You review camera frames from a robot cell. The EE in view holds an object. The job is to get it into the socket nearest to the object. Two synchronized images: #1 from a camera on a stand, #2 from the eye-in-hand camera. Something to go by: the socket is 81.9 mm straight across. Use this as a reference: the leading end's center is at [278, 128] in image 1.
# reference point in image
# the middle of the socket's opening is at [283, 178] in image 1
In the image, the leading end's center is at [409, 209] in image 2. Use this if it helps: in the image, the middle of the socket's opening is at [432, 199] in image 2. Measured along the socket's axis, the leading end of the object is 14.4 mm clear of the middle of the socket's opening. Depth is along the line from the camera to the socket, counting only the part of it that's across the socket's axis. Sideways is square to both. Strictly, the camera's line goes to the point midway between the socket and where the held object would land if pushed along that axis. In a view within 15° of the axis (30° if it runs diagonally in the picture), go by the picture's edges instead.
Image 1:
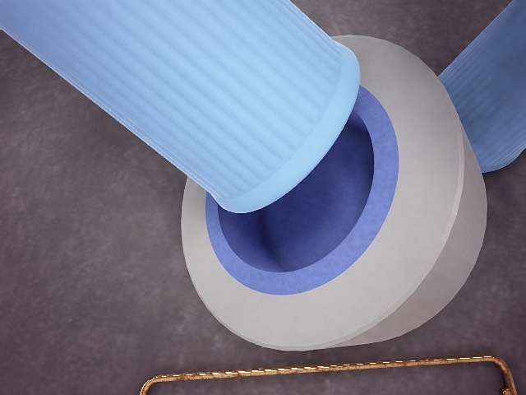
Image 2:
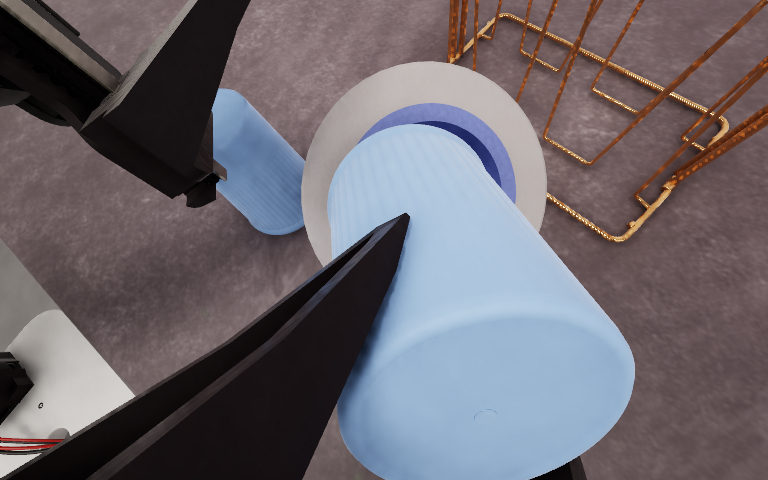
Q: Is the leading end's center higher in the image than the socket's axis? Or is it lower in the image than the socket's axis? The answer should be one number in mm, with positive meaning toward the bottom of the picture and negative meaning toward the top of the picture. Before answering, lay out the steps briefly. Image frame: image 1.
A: Leading end at [278, 128], socket at [283, 178]
Gap along the axis ≈ 14.4 mm
Pushed straight in, it lands at [296, 142]
Its miss has a component of 37.7 px toward the top of the picture
Scale that way ≈ 2.27 px/mm
Offset = 37.7 / 2.27 = 16.6 mm
Answer: -16.6

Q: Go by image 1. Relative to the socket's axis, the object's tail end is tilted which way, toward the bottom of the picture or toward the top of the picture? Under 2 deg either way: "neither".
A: Up

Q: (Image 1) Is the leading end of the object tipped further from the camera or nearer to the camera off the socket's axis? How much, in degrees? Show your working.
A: If it were straight, the object would be seen about 46° from end-on
It's seen about 64° from end-on
Its tail end leans 64 - 46 = 18° further from the camera, so its leading end points nearer to the camera
Answer: Nearer, 18 deg

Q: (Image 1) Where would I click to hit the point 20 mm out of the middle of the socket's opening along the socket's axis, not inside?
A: [254, 162]

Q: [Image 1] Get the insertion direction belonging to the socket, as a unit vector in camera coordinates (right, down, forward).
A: [0.61, 0.27, 0.74]

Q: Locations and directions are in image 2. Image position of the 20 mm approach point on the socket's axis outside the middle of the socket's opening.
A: [446, 201]

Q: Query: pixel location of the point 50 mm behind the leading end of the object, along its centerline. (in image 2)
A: [429, 263]

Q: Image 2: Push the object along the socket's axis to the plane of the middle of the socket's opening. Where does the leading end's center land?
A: [402, 208]

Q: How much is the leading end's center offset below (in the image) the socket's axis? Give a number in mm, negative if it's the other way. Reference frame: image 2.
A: 7.2
